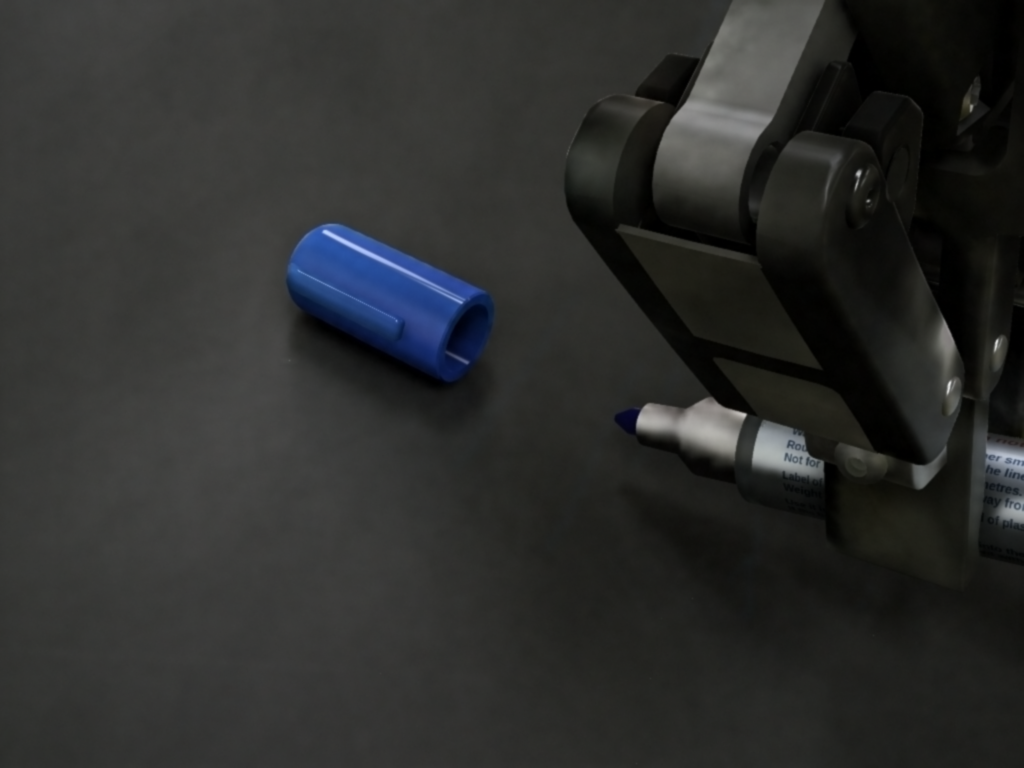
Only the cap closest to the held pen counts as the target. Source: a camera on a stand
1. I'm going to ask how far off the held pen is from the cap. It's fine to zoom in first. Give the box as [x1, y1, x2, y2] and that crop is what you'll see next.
[350, 200, 760, 610]
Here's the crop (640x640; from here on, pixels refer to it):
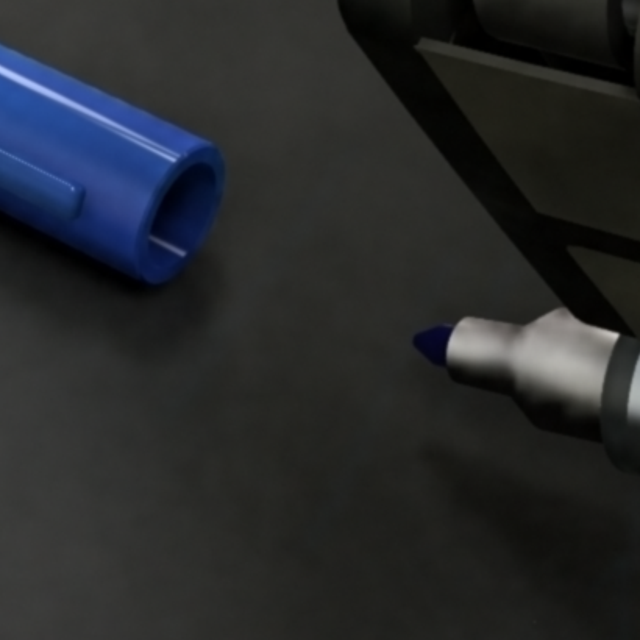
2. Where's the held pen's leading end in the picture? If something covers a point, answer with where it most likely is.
(414, 339)
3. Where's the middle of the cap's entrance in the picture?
(182, 215)
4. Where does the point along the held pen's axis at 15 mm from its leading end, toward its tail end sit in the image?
(535, 364)
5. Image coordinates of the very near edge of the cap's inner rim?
(159, 204)
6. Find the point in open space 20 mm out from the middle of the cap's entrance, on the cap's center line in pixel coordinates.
(330, 287)
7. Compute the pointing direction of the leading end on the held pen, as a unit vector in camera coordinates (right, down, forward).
[-0.81, -0.16, 0.57]
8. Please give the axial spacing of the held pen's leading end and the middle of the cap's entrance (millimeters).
31.9
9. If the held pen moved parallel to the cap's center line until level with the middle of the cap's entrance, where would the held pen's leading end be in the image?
(174, 222)
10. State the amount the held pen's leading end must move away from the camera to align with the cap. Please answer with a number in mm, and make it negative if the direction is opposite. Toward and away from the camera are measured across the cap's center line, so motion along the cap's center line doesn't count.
1.2
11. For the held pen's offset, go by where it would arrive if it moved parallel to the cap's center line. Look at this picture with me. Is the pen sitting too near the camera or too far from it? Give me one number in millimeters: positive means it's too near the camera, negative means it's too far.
+1.2 mm
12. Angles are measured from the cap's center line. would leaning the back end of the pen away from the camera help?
yes
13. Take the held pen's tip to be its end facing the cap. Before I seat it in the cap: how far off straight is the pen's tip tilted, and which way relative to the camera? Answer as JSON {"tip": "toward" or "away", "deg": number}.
{"tip": "away", "deg": 13}
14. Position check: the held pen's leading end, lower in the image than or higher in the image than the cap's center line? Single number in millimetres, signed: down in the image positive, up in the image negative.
1.1
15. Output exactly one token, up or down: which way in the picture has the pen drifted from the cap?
down
